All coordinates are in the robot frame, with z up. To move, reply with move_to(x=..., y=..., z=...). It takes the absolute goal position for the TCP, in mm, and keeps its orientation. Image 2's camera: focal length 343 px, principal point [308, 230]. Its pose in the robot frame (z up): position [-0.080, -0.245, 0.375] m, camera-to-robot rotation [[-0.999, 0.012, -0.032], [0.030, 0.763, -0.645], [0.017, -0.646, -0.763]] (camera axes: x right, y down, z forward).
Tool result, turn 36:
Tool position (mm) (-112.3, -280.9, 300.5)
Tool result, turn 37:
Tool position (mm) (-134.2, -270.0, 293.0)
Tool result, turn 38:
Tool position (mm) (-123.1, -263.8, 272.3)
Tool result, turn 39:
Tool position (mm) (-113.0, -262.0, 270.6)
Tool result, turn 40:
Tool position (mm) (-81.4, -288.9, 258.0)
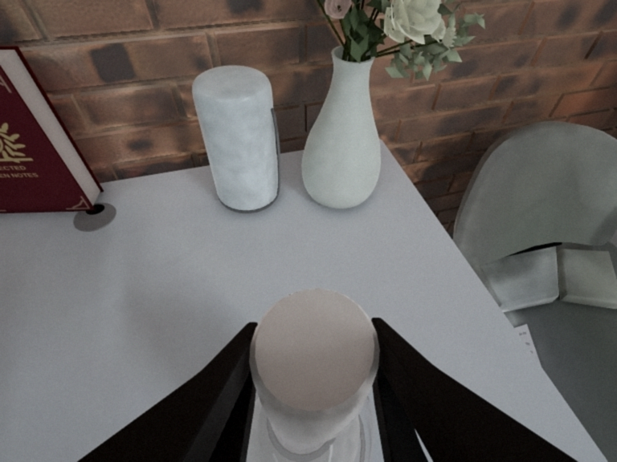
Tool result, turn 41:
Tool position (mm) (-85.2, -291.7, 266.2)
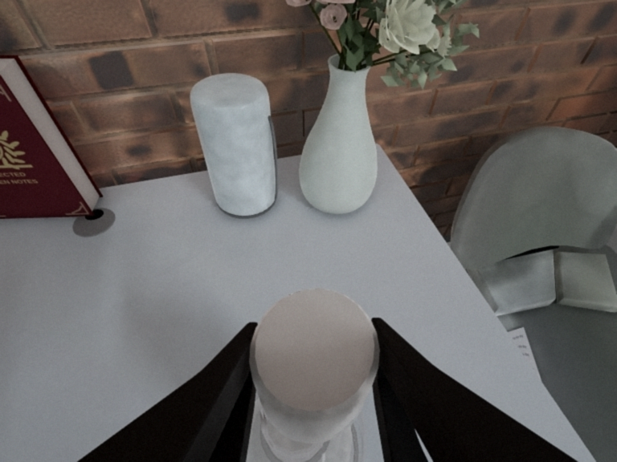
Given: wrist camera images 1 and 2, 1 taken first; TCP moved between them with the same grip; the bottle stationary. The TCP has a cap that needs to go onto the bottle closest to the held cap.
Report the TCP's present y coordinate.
-291.7

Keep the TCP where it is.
move_to(x=-85.2, y=-291.7, z=266.2)
